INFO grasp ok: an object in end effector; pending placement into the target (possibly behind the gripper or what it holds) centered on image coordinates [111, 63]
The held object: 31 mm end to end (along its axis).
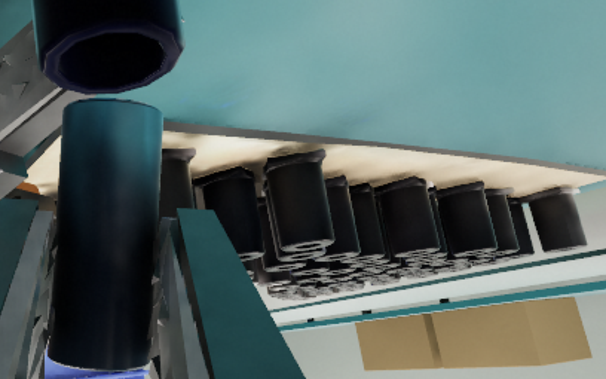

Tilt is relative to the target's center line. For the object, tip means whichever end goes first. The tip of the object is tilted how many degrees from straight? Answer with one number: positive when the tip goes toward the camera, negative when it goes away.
+10°
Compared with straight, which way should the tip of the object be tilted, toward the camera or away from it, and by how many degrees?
Away from the camera, 10°
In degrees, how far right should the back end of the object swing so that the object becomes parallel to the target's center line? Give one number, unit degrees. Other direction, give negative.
10
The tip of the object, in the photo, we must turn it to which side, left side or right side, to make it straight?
left
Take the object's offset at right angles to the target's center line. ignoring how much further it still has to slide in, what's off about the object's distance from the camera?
it's too close
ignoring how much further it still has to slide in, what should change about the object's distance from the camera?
make it farther
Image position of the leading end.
(113, 110)
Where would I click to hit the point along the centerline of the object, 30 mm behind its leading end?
(99, 352)
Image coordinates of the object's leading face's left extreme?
(63, 107)
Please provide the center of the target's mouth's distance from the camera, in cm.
7.7 cm
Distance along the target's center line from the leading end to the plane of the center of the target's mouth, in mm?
7 mm
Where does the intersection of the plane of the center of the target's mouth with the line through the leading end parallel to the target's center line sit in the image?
(107, 59)
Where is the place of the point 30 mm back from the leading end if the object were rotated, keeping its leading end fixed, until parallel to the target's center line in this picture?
(141, 356)
